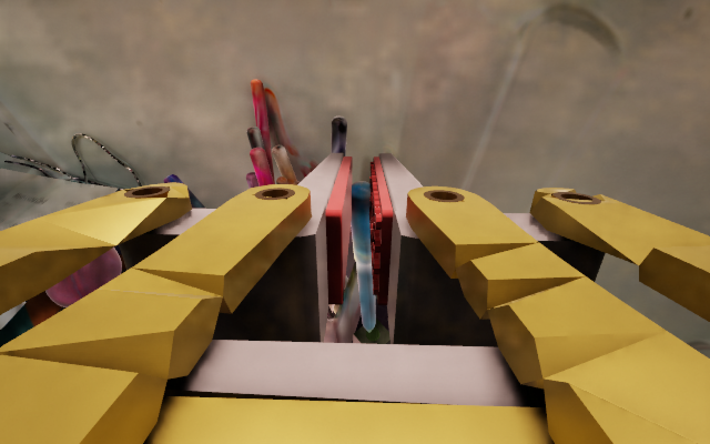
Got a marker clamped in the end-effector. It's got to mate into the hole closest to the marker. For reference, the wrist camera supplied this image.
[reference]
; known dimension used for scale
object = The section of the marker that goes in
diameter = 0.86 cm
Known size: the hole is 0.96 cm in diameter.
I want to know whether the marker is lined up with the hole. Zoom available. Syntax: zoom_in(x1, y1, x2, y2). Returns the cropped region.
zoom_in(320, 260, 440, 380)
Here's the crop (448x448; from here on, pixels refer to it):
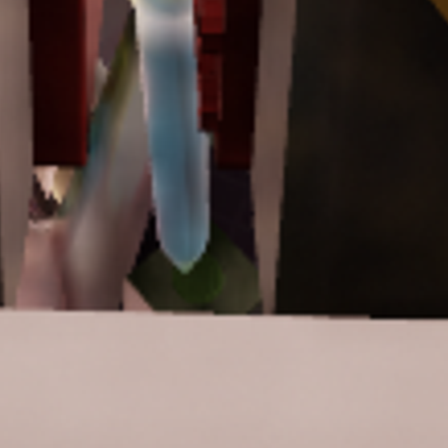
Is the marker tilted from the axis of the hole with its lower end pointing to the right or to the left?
Right
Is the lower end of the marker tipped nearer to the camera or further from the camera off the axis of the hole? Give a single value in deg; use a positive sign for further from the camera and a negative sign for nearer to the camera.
+1
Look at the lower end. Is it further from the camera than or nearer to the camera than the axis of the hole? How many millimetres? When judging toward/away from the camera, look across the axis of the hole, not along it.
0.8 mm nearer
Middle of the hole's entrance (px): (197, 277)
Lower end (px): (185, 268)
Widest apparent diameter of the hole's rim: 54 px
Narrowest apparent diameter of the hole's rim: 50 px
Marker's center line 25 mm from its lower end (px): (181, 209)
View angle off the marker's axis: 21 degrees
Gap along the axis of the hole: 5.1 mm
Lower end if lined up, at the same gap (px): (199, 266)
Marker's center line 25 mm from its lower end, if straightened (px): (191, 207)
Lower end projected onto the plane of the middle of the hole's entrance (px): (183, 279)
